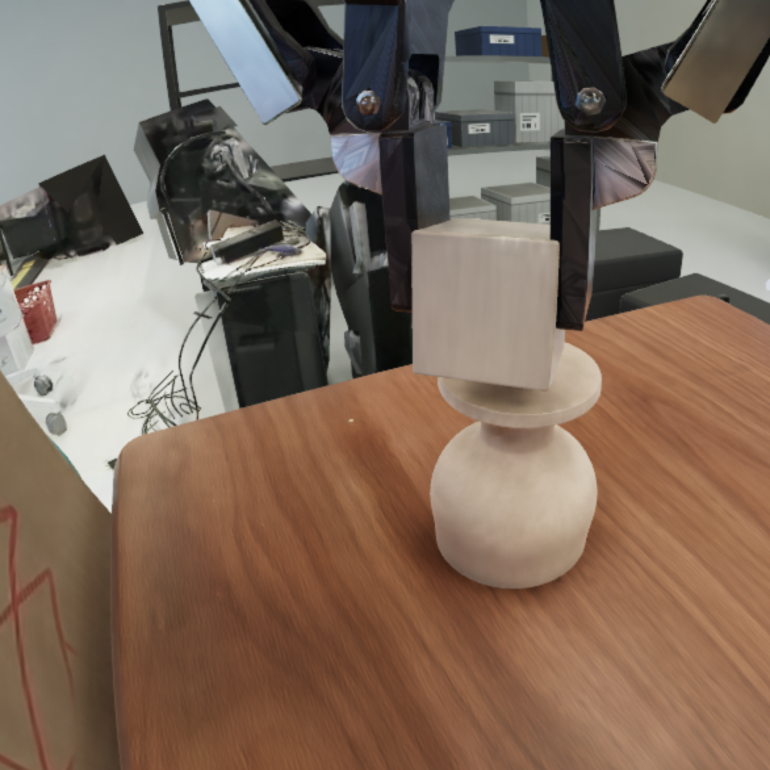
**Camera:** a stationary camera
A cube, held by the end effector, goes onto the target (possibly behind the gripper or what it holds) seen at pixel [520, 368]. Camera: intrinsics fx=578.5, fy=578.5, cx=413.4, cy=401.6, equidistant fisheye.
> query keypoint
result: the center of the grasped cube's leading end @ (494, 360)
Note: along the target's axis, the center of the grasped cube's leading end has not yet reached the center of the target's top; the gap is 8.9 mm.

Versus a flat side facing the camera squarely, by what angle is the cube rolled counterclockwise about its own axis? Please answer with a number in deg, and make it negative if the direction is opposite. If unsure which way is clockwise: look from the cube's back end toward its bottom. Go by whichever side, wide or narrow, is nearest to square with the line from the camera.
-11
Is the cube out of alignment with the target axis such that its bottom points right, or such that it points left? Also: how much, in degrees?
2° left
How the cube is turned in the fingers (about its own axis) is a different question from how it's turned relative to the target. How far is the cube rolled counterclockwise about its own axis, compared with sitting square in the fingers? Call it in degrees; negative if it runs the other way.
0
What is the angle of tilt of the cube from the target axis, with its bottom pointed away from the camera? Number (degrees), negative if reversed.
-9
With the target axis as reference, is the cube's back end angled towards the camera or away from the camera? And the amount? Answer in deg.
9° away
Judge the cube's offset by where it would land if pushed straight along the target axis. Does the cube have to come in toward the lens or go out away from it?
out
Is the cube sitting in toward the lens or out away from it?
in
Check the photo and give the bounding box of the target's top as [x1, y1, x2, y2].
[438, 332, 601, 413]
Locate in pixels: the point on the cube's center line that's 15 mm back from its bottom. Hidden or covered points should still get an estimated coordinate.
(497, 295)
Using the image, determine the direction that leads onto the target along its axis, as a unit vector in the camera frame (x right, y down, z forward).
[0.06, 0.84, 0.54]
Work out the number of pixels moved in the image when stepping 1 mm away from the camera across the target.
2.0
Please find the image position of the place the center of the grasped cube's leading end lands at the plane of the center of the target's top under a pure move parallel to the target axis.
(493, 394)
